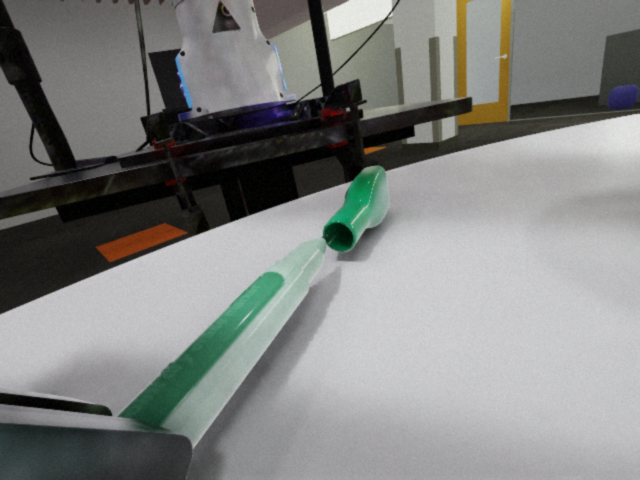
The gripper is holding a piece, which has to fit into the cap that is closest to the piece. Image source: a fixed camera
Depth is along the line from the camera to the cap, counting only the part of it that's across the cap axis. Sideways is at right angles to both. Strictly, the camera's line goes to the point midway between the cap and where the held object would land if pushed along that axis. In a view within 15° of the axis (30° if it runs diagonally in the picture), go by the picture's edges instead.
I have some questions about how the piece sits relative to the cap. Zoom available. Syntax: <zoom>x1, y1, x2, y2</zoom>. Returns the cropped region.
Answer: <zoom>260, 180, 370, 290</zoom>
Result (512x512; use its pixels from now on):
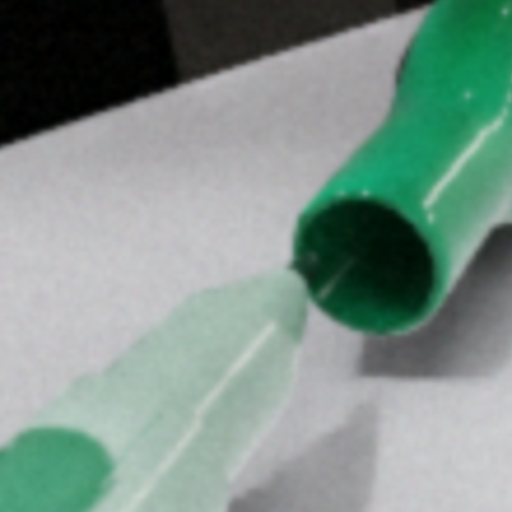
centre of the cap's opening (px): x=365, y=264
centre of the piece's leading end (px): x=316, y=255
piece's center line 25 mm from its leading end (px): x=132, y=466
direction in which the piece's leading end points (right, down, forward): [0.38, -0.42, 0.83]
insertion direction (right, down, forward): [0.38, -0.44, 0.81]
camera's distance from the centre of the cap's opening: 9.6 cm
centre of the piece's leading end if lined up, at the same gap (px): x=352, y=282
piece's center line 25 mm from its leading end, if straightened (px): x=132, y=476
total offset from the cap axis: 3 mm
